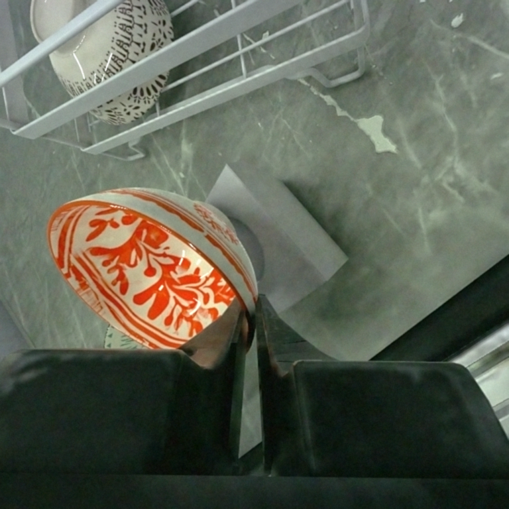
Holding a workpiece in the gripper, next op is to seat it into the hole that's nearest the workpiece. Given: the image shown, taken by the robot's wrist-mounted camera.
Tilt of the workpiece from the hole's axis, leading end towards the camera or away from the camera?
Away
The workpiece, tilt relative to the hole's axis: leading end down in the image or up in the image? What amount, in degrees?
Up, 21°
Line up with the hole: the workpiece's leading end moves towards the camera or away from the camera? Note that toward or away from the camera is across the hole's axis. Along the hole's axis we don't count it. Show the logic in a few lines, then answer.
Leading end at [205, 231], hole at [232, 253]
Gap along the axis ≈ 8.5 mm
Pushed straight in, it lands at [213, 227]
Its miss has a component of 5.6 px away from the camera
Scale that way ≈ 0.98 px/mm
Offset = 5.6 / 0.98 = 5.7 mm
So: Towards
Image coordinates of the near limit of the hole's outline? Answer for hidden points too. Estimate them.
[259, 242]
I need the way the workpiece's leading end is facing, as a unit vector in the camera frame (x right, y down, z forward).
[0.34, -0.62, 0.71]
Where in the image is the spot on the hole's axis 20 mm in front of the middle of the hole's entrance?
[212, 264]
